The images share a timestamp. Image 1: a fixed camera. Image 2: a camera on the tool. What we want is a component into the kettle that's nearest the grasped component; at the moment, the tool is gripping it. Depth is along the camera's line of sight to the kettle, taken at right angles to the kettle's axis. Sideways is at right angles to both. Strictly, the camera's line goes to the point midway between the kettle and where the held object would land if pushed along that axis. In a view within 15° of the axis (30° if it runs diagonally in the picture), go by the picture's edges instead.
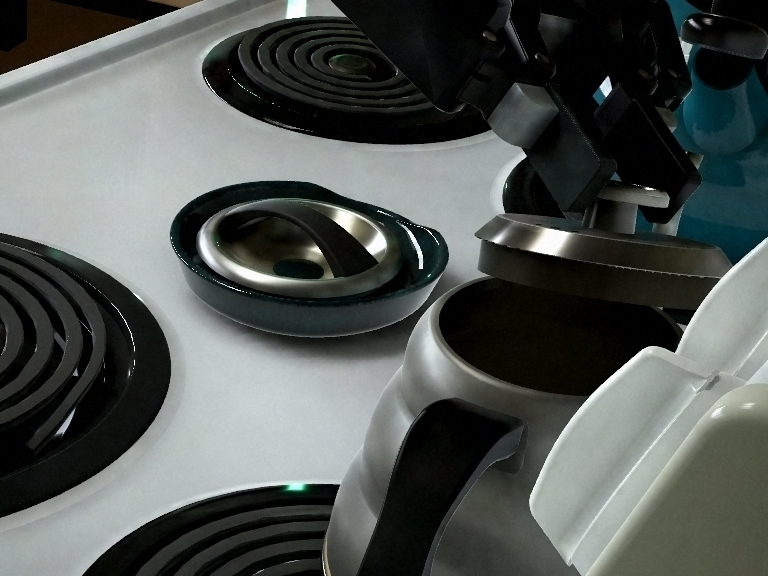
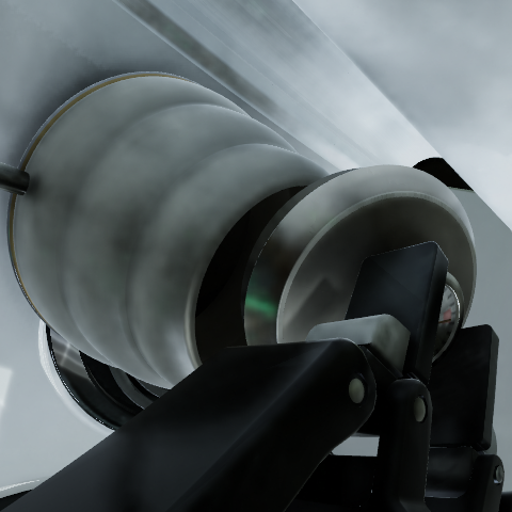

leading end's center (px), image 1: (599, 286)
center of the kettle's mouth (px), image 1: (559, 333)
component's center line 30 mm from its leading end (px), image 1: (614, 191)
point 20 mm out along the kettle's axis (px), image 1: (568, 279)
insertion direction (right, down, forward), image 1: [-0.10, 0.87, 0.47]
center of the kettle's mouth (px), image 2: (289, 296)
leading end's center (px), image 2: (357, 286)
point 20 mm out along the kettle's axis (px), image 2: (334, 316)
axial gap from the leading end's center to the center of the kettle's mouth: 22.7 mm
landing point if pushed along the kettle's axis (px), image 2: (305, 266)
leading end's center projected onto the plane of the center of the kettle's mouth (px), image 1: (588, 348)
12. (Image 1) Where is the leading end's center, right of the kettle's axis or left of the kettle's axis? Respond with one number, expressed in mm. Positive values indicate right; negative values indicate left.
10.0
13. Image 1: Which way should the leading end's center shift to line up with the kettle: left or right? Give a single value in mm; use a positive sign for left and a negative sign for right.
10.0
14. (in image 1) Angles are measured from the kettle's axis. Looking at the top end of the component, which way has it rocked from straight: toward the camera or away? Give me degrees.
Away from the camera, 22°
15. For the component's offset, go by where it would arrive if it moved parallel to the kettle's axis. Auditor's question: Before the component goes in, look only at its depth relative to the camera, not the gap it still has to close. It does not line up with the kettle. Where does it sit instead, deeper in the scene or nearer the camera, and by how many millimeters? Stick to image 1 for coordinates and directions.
Nearer the camera, 6.7 mm
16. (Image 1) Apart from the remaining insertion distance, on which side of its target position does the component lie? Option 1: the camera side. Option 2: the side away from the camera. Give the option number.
1
